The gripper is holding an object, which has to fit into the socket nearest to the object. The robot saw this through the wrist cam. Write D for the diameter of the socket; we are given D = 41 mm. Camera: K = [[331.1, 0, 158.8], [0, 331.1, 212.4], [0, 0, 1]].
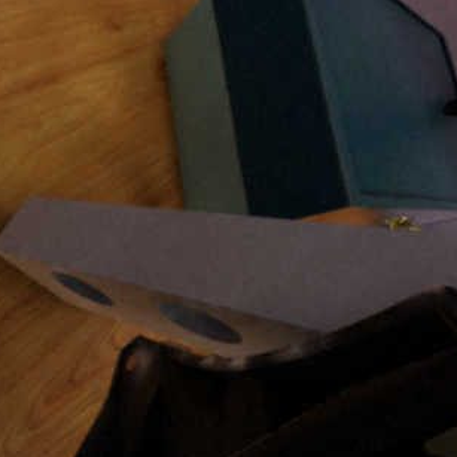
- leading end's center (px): [188, 347]
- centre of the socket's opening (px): [197, 323]
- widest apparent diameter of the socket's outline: 93 px
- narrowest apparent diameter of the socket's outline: 22 px
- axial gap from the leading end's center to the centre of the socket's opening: 11.7 mm
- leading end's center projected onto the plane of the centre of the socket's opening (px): [197, 321]
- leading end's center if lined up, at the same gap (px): [188, 349]
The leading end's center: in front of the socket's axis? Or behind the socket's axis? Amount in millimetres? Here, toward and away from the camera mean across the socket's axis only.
Can't tell exactly from this view: probably between 10.0 mm in front and 2.0 mm behind. I'd look again from closer, or from another side.
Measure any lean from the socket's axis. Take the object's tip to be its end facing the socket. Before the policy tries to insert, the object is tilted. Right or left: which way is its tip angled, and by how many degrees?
Right, 8 degrees
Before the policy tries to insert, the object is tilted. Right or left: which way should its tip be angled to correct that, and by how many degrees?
Left, 8 degrees
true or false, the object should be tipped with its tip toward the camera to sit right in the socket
false
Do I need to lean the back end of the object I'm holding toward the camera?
Yes.
